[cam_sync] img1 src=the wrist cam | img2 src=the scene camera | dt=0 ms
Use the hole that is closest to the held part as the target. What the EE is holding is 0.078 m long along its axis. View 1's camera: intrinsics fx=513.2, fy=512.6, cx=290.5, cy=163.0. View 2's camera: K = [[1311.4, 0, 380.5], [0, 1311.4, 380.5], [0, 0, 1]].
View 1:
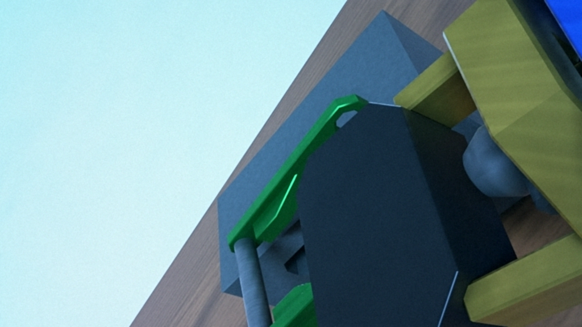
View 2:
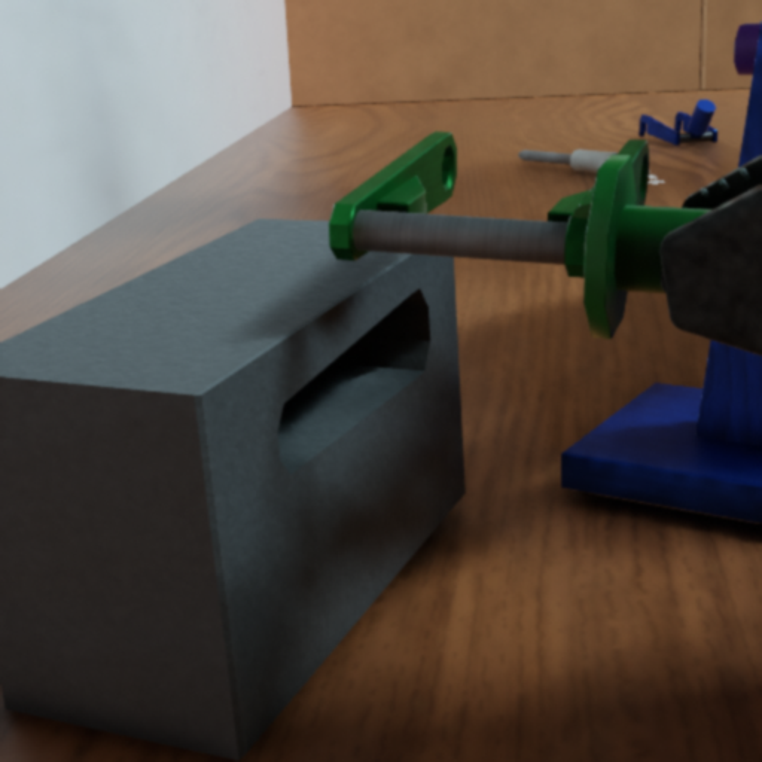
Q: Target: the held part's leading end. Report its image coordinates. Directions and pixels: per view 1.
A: (292,178)
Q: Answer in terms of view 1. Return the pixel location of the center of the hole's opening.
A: (352,220)
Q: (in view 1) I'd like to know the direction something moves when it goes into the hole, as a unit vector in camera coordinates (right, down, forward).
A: [-0.13, -0.69, 0.72]
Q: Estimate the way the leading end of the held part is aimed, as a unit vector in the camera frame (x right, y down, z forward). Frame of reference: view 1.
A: [-0.22, -0.65, 0.73]
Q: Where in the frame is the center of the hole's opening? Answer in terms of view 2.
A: (363,378)
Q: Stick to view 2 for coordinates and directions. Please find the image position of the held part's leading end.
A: (390,193)
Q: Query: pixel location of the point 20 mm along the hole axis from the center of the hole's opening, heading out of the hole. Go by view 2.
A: (457,385)
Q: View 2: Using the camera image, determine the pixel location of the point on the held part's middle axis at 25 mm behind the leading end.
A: (516,200)
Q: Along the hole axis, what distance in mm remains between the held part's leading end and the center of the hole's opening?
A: 4.2 mm
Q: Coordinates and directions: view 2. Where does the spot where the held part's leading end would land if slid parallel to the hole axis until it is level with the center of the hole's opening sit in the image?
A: (370,193)
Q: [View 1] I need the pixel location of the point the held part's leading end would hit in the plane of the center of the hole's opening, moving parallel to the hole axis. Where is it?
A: (290,168)
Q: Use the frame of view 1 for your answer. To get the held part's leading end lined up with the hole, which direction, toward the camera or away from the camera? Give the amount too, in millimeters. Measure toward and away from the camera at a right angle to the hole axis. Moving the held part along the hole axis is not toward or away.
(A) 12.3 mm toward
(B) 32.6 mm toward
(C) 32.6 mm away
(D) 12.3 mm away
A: C
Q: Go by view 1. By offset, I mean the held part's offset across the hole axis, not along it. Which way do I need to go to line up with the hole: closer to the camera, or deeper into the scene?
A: Deeper into the scene.
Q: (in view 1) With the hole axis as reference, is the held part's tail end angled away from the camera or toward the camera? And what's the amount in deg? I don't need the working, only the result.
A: 1° toward
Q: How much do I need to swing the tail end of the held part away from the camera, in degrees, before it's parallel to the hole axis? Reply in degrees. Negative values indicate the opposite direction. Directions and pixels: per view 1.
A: 1
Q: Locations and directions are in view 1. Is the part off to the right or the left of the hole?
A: It's off to the left.
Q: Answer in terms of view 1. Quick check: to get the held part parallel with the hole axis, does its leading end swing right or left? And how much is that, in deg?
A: 5° right
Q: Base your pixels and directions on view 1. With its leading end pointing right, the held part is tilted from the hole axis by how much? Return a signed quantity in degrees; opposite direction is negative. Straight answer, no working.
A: -5
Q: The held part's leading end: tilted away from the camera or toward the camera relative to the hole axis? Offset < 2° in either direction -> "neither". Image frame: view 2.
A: Toward
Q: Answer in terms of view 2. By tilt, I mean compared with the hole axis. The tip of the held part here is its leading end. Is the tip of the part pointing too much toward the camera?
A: Yes
